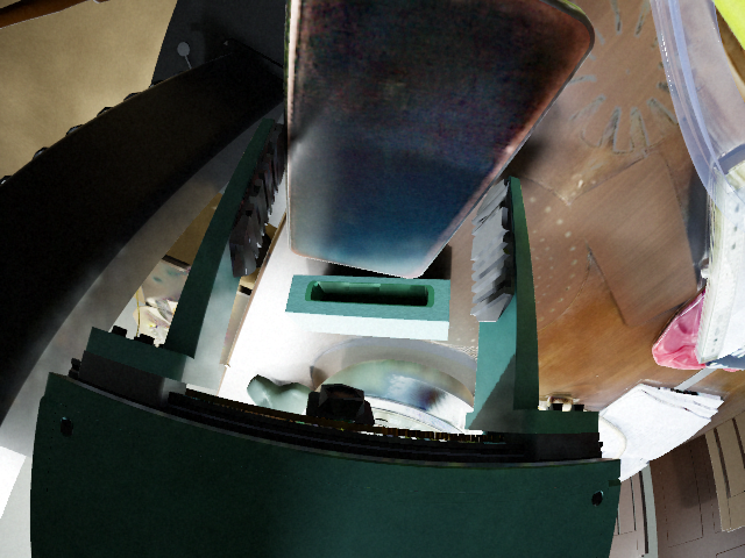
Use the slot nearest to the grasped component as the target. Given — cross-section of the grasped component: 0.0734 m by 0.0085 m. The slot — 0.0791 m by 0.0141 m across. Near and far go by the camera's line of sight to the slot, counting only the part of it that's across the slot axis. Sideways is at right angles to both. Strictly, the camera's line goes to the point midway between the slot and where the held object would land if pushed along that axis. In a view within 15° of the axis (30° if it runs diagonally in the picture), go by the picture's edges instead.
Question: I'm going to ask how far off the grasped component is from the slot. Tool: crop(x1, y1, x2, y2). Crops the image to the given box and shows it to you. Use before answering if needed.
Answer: crop(70, 0, 510, 440)
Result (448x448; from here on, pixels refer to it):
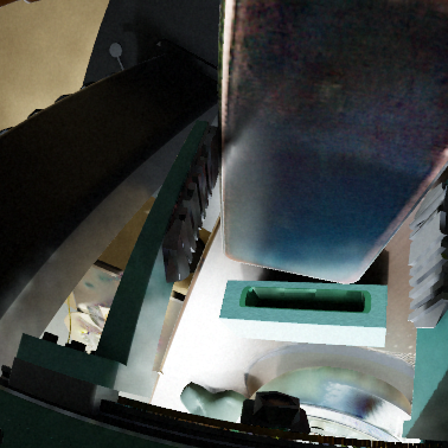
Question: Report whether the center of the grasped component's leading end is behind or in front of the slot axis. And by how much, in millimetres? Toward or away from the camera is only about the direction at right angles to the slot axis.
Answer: in front, 0.5 mm
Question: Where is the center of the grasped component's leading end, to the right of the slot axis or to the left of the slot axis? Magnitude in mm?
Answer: right, 0.3 mm
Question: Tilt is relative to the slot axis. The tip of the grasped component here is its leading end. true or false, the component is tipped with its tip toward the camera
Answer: false
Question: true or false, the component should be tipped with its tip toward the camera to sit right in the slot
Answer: true
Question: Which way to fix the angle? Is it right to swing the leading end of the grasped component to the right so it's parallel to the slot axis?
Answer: yes
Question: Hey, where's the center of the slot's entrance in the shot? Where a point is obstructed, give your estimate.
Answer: [303, 299]
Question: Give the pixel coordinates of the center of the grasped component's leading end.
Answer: [290, 267]
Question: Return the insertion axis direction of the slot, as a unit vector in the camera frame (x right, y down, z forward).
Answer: [0.17, 0.44, 0.88]
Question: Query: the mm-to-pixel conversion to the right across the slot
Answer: 1.6
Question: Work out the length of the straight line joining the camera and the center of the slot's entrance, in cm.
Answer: 23.3 cm
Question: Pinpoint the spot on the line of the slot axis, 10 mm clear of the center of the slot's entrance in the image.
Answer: [300, 292]
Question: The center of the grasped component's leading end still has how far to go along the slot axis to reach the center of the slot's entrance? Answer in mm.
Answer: 43.3 mm
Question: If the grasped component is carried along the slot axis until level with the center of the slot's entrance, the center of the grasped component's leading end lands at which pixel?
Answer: [304, 299]
